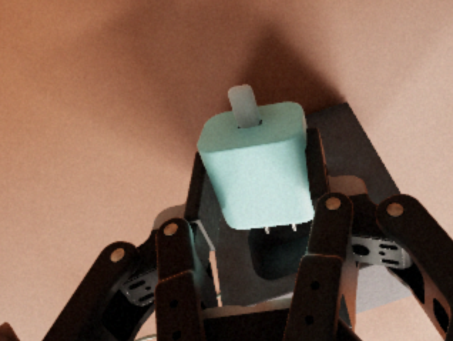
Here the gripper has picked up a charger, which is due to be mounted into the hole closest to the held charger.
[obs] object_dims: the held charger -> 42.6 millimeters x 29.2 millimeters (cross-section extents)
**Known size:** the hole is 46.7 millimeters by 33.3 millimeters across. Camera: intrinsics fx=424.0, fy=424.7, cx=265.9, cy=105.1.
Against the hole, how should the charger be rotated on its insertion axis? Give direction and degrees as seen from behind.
Anticlockwise 15°
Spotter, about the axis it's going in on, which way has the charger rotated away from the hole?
Clockwise
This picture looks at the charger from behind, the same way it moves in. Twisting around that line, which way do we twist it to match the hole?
Counterclockwise.
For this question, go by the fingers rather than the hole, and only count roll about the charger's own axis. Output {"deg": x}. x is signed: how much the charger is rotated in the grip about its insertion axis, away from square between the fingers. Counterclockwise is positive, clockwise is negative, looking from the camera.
{"deg": -3}
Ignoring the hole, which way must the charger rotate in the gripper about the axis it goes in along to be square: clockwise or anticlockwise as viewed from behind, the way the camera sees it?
anticlockwise
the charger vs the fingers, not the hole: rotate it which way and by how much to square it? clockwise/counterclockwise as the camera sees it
counterclockwise, 3°
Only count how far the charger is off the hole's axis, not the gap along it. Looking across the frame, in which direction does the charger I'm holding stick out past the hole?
To the left.
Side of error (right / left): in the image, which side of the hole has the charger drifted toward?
Left
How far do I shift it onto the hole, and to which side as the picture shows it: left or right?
4.2 mm to the right
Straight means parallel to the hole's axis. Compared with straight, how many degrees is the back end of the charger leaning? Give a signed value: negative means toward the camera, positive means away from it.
+12°
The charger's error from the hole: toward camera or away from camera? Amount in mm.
Toward camera, 2.4 mm.
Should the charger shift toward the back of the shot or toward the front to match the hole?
Toward the back
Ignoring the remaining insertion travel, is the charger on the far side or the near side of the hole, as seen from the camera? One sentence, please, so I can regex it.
It is on the near side.
